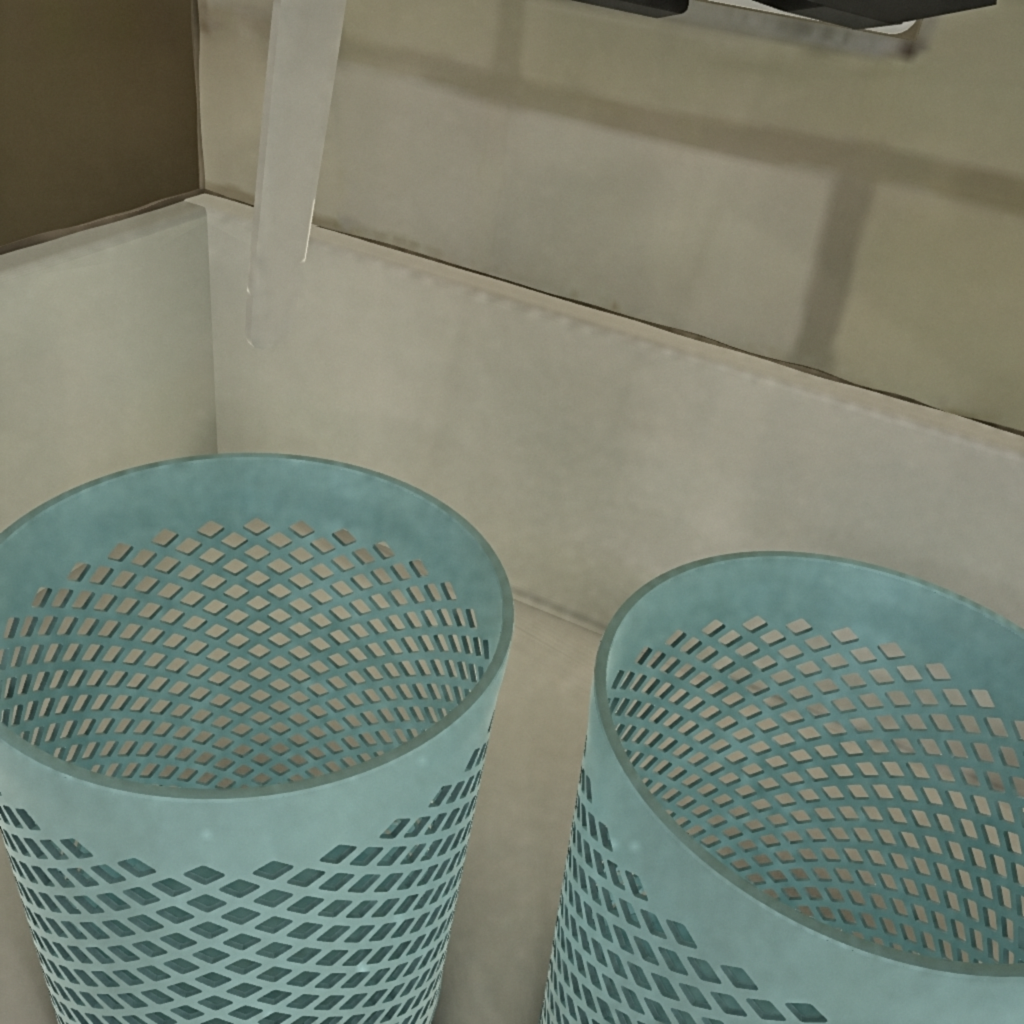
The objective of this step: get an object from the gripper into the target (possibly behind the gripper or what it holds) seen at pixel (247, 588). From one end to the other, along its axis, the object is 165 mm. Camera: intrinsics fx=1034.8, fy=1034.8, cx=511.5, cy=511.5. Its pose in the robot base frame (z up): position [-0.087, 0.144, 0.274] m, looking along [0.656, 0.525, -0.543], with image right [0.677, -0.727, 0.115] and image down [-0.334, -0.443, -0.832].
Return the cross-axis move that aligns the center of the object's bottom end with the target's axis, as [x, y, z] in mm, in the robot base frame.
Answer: [-24.7, -28.0, 0.0]
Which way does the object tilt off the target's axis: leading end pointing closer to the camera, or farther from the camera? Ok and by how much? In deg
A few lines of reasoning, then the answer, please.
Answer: If it were straight, the object would be seen about 65° from end-on
It's seen about 62° from end-on
Its top leans 65 - 62 = 3° closer to the camera, so its leading end points farther from the camera
Final answer: Farther, 3°
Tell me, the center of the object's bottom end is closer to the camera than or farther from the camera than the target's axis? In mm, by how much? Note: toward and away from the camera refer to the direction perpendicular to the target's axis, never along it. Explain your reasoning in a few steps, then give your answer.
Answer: Leading end at [266, 345], target at [247, 588]
Gap along the axis ≈ 27.8 mm
Pushed straight in, it lands at [268, 473]
Its miss has a component of 113.4 px farther from the camera
Scale that way ≈ 3.06 px/mm
Offset = 113.4 / 3.06 = 37.1 mm
Final answer: Farther, 37.1 mm
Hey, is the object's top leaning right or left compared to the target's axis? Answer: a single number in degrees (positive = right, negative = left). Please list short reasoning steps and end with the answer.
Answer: Leading end at [266, 345]
50 mm back along its center line: [304, 68]
If it were straight, that would be at [262, 57]
The difference has a component of 41.7 px right
At about 6.47 px/mm, that's 41.7 / 6.47 = 6.4 mm
Its top leans asin(6.4 / 50) = 7° that way, so its leading end points left
Final answer: 7
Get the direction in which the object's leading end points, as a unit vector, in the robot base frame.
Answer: [-0.07, 0.13, -0.99]
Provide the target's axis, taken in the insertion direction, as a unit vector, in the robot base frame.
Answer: [0.00, 0.00, -1.00]
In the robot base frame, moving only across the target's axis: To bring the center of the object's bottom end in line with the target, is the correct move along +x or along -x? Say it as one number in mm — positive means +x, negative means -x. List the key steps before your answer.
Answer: Move right ≈ -4.2 mm, along [0.82, -0.57, 0.00]
Move farther from the camera ≈ -37.1 mm, along [0.57, 0.82, 0.00]
x: -4.2 × 0.82 + -37.1 × 0.57 = -24.6 mm
Final answer: -24.6
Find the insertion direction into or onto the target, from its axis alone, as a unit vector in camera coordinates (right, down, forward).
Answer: [-0.12, 0.83, 0.54]
